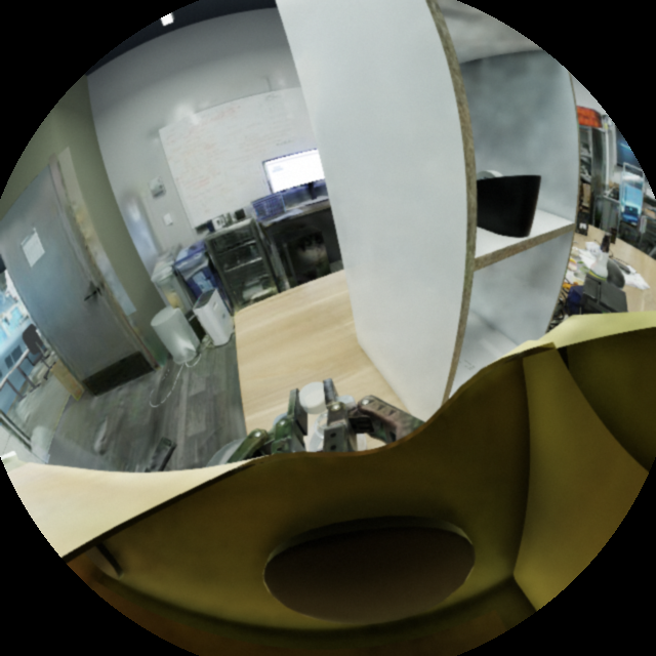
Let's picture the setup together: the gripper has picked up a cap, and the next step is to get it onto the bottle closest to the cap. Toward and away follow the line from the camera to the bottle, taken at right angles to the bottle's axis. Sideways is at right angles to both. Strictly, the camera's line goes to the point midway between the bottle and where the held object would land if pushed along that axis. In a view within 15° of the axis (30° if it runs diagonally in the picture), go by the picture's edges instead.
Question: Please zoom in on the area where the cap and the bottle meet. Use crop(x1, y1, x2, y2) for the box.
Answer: crop(270, 350, 380, 460)
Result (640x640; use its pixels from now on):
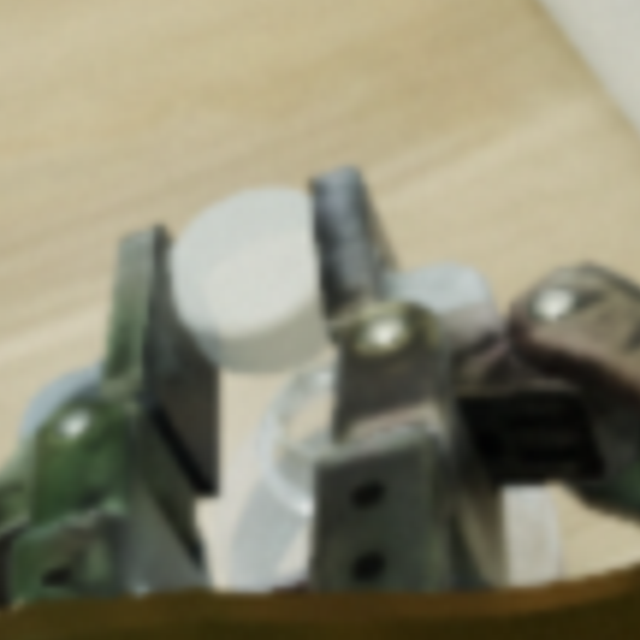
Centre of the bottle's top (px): [327, 405]
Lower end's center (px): [275, 300]
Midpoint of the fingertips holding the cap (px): [260, 247]
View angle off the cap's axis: 41°
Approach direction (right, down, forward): [0.21, 0.77, 0.61]
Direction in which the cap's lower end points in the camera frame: [0.31, 0.76, 0.57]
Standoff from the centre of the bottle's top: 38.5 mm
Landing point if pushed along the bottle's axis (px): [333, 428]
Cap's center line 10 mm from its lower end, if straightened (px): [257, 260]
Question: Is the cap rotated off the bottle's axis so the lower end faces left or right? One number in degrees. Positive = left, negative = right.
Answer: -5
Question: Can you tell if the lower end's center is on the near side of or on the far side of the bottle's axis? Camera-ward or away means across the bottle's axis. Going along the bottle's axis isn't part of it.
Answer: Near side
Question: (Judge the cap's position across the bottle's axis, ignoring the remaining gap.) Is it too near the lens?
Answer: Yes
